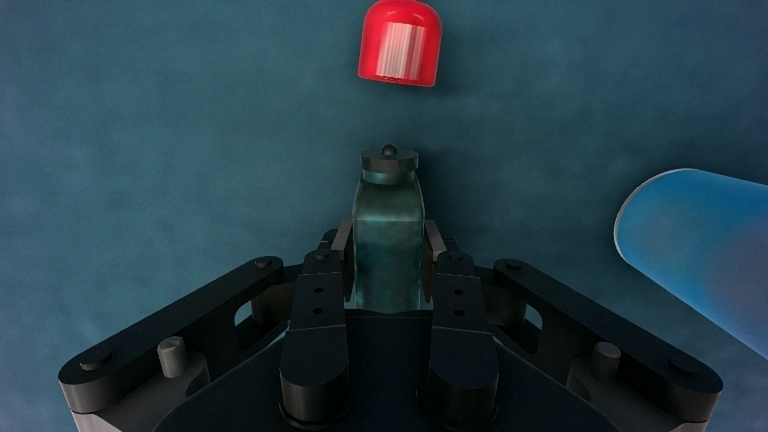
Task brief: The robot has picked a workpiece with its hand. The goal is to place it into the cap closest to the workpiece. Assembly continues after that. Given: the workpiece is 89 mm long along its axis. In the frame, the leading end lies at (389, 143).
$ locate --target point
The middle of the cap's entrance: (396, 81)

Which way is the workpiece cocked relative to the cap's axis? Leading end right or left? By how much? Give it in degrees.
7 deg left
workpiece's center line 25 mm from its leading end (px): (388, 202)
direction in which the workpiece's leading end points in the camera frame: [0.01, -0.93, -0.38]

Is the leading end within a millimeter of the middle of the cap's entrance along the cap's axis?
no
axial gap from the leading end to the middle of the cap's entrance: 2.31 cm
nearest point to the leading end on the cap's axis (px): (388, 143)
